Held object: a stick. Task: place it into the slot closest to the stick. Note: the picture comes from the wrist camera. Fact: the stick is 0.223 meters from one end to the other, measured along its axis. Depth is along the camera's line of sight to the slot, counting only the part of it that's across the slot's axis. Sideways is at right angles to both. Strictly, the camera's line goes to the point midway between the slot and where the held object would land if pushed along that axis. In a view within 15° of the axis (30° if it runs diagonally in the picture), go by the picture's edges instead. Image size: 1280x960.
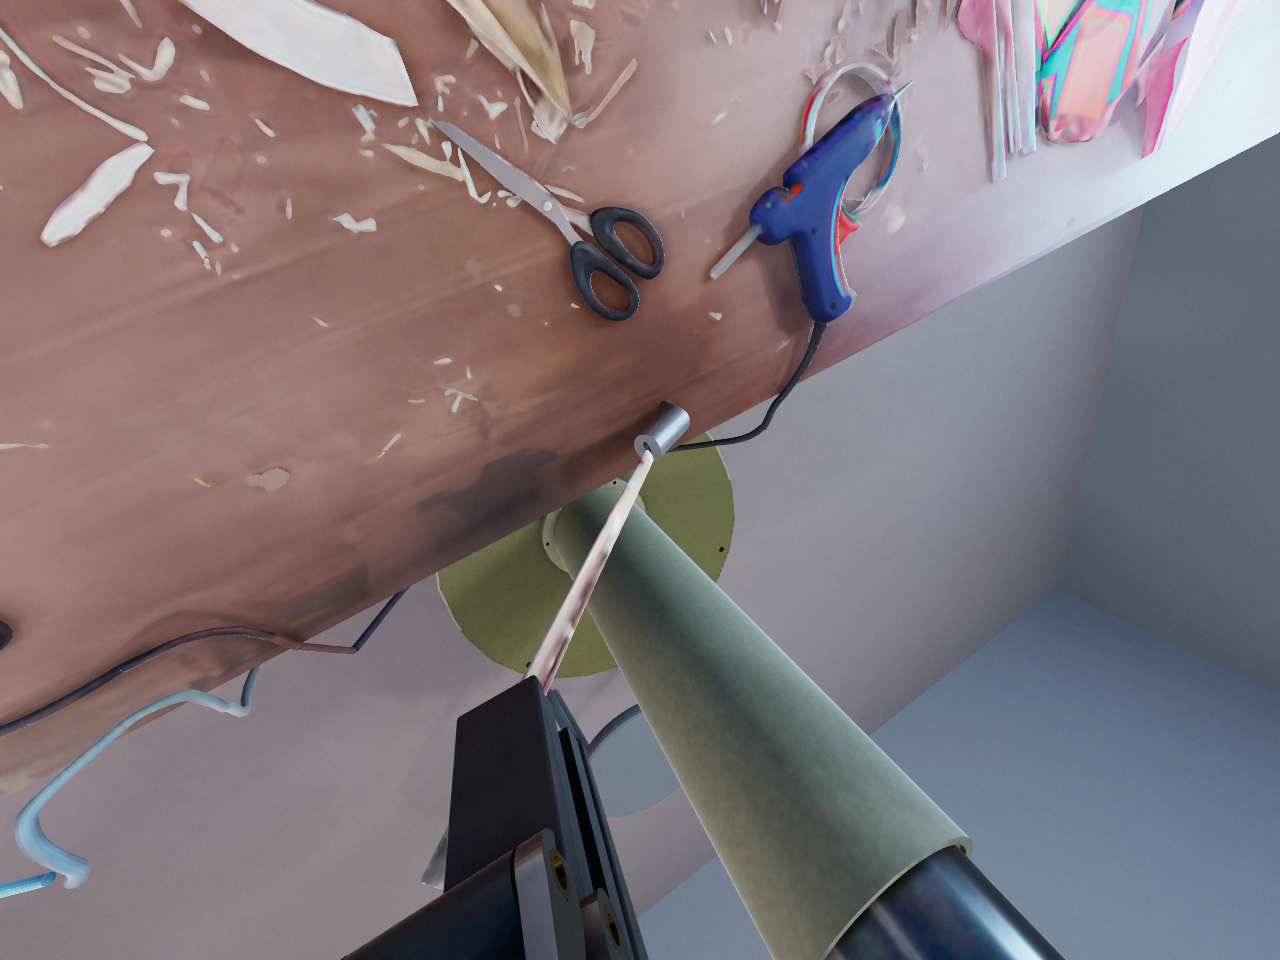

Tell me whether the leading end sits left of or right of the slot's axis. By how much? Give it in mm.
Right, 4.1 mm

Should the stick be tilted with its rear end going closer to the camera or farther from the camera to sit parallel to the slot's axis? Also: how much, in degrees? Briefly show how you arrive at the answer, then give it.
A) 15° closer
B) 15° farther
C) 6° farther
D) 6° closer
If it were straight, the stick would be seen about 44° from end-on
It's seen about 29° from end-on
Its rear end leans 44 - 29 = 15° closer to the camera, so its leading end points farther from the camera
Answer: B

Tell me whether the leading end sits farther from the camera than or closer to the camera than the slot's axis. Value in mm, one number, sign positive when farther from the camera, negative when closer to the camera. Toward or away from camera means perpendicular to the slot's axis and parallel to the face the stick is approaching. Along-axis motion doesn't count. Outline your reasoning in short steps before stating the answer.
Leading end at (649, 455), slot at (647, 448)
Gap along the axis ≈ 11.1 mm
Pushed straight in, it lands at (657, 446)
Its miss has a component of 8.6 px closer to the camera
Scale that way ≈ 1.12 px/mm
Offset = 8.6 / 1.12 = 7.7 mm
Answer: -7.7

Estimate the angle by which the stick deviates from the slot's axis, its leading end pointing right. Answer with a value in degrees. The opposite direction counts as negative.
-9
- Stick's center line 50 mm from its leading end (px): (630, 495)
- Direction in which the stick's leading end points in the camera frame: [0.23, -0.48, 0.85]
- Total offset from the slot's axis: 8.7 mm
